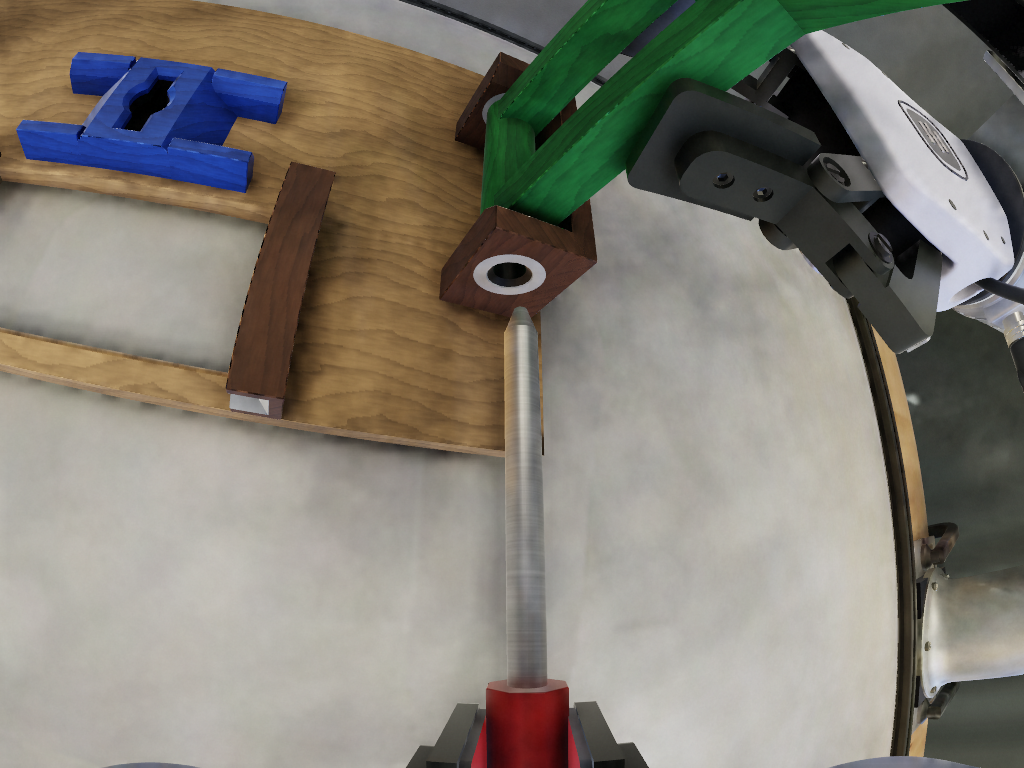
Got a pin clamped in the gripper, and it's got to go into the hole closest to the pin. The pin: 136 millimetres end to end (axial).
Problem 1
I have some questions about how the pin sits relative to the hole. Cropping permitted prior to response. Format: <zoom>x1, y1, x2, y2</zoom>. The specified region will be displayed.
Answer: <zoom>430, 220, 620, 410</zoom>
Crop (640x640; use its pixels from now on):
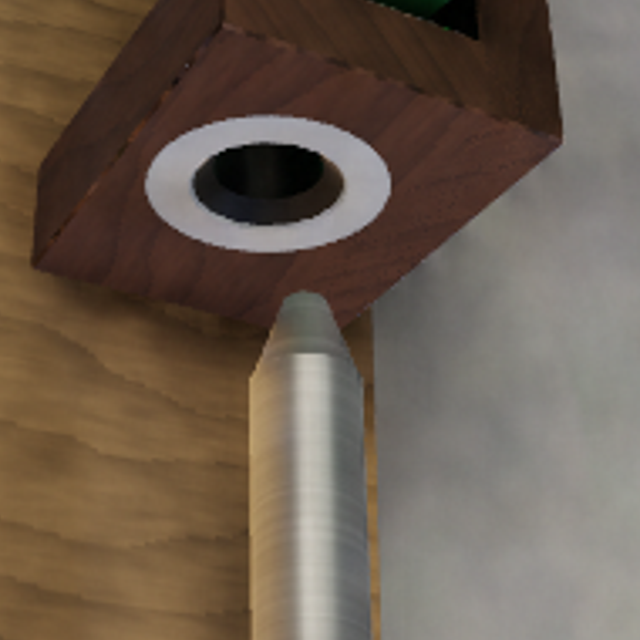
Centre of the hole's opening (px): (267, 185)
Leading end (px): (304, 301)
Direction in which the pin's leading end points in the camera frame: [-0.01, -0.91, 0.41]
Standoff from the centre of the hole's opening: 0.0115 m
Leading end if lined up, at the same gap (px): (268, 301)
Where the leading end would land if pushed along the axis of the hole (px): (302, 185)
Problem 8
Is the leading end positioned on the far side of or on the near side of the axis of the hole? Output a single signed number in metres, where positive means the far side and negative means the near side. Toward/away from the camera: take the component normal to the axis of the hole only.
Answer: 0.0000
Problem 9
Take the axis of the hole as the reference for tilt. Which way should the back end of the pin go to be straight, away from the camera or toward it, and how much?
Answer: Away from the camera, 3.9 degrees.
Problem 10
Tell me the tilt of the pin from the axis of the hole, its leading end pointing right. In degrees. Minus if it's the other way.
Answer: -0.5
